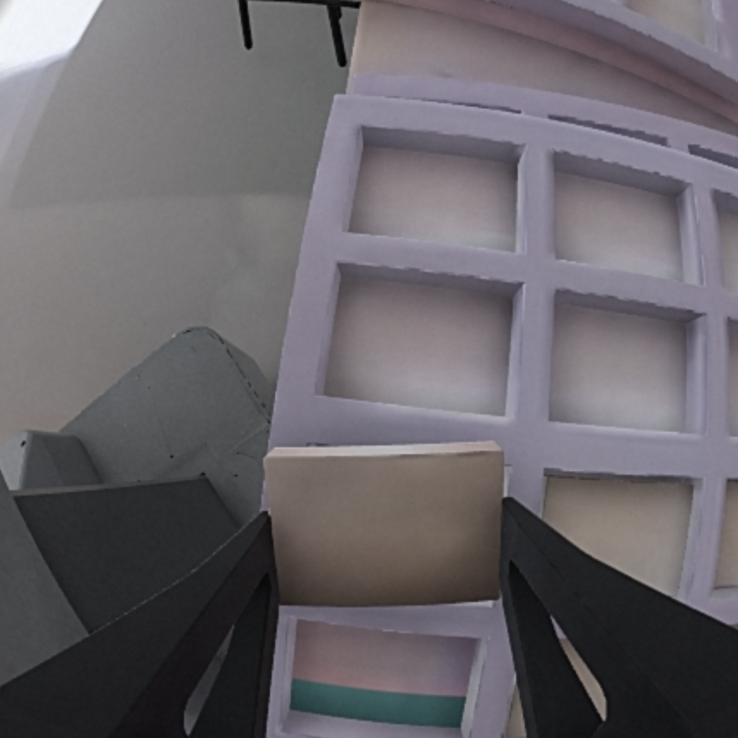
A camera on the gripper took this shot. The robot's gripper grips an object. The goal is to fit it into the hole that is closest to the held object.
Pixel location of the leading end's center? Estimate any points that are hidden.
(386, 520)
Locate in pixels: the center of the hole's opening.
(401, 529)
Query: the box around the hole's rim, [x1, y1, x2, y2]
[291, 442, 511, 608]
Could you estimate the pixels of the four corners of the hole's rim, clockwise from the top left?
(308, 442), (511, 465), (493, 608), (291, 586)
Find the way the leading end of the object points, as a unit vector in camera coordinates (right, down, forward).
[-0.01, -0.04, 1.00]
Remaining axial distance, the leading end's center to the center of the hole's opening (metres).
Hard to tell when looking along the axis: about 0.0030 to 0.0180 m. A look from the side would settle it.
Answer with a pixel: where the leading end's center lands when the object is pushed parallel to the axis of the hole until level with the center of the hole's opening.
(387, 512)
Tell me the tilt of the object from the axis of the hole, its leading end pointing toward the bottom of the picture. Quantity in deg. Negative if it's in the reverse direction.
-13
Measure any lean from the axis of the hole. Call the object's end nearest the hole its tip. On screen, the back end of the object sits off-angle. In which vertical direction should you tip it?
Up
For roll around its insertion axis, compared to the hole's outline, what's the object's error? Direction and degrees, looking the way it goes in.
Counterclockwise 9°
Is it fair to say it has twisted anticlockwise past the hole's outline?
Yes
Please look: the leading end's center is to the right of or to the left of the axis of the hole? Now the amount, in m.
left, 0.0039 m
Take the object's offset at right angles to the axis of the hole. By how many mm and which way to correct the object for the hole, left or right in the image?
3.9 mm right
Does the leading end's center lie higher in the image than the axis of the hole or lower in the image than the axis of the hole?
higher
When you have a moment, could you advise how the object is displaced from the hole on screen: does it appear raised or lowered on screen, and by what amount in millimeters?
Raised, 4.9 mm
